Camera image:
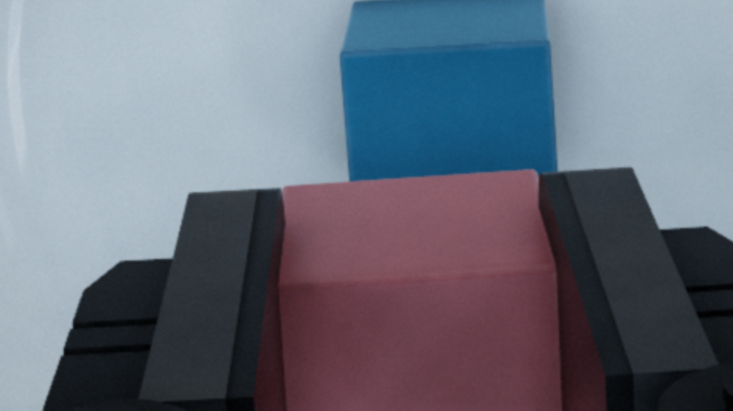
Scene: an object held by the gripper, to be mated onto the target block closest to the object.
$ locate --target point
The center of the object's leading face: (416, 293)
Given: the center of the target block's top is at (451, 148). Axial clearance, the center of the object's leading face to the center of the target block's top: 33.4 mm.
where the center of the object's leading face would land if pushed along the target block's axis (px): (427, 157)
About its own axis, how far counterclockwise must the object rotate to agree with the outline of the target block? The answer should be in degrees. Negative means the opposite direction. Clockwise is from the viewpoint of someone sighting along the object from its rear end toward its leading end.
0.4
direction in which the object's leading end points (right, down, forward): [-0.02, -0.19, 0.98]
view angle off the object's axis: 22.9°
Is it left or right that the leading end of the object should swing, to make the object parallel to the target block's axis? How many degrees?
right, 3.1°
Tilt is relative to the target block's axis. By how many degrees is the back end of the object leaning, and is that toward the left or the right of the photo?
3.1°, toward the right.
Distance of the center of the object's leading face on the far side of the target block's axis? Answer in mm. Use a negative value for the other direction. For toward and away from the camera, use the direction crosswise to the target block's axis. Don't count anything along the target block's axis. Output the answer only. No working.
1.0
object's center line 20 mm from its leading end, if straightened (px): (408, 404)
